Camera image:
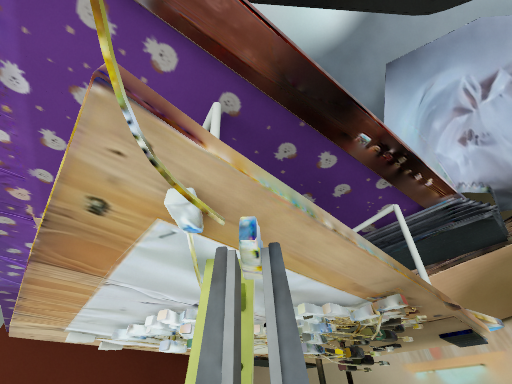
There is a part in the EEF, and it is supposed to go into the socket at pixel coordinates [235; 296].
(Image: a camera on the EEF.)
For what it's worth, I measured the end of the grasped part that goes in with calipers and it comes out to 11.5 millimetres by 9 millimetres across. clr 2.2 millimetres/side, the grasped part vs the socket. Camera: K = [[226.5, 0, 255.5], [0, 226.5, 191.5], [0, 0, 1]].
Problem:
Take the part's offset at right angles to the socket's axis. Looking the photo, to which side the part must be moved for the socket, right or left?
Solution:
Left

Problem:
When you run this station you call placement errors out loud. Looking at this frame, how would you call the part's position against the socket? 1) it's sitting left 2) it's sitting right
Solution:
2

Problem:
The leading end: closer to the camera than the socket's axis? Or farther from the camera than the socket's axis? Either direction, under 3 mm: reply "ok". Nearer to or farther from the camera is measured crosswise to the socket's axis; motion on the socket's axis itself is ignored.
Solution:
closer

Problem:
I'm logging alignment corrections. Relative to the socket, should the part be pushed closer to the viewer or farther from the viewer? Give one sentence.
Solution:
It should be pushed farther from the viewer.

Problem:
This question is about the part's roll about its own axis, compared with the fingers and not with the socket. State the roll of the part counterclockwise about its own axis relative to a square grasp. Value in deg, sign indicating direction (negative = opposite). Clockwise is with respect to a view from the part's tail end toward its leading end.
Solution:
-3

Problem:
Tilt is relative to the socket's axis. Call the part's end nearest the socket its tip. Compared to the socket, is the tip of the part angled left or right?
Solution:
Right.

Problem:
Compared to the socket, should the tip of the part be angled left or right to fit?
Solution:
Left.

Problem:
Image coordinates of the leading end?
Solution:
[254, 267]

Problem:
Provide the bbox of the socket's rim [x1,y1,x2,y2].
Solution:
[222, 283, 246, 311]

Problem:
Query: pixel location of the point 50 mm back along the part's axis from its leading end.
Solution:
[241, 188]

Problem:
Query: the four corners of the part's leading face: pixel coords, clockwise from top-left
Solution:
[244, 255], [264, 254], [264, 279], [243, 280]

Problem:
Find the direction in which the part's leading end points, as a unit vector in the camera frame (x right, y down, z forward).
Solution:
[0.07, 0.68, 0.73]

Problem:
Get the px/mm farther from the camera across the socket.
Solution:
1.8

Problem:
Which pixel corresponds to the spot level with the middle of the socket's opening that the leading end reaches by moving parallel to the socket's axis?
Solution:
[255, 301]

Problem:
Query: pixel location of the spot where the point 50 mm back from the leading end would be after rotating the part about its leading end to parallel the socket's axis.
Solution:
[251, 186]

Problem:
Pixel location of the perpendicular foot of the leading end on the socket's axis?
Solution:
[227, 261]

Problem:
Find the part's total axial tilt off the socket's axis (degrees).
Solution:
3 degrees
